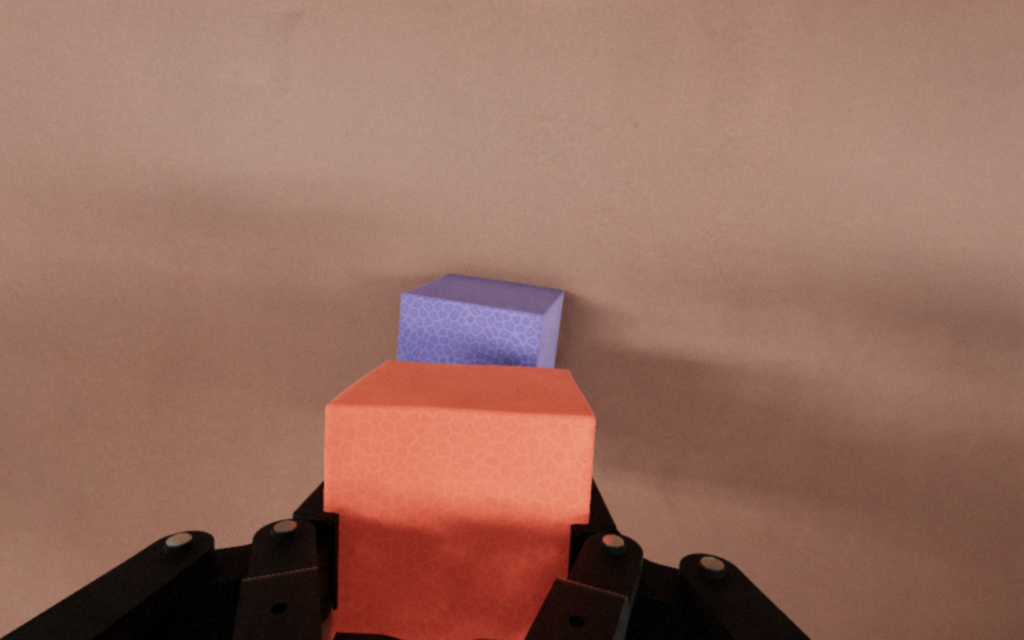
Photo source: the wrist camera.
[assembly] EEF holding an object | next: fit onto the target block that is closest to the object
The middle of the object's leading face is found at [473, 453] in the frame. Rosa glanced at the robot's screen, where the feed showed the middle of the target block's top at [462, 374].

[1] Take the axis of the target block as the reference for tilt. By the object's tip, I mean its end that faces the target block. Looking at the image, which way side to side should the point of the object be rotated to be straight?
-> Right
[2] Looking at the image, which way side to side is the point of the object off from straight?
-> Left
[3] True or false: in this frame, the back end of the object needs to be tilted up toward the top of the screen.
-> False
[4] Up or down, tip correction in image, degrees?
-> Up 7°
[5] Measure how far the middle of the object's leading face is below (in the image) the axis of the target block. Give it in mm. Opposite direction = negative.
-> 12.5
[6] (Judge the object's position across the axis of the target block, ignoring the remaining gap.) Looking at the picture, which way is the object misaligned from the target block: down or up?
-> Down
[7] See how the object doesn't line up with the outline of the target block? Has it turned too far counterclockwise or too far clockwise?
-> counterclockwise
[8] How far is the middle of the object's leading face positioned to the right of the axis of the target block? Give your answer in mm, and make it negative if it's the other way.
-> 17.4
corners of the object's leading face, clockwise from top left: [385, 358], [569, 368], [558, 545], [380, 536]
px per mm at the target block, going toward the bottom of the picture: 2.3
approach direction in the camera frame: [0.22, -0.21, 0.95]
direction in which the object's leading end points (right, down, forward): [0.01, -0.09, 1.00]
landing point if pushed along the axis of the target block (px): [504, 406]
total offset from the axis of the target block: 21.5 mm
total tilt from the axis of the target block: 14°
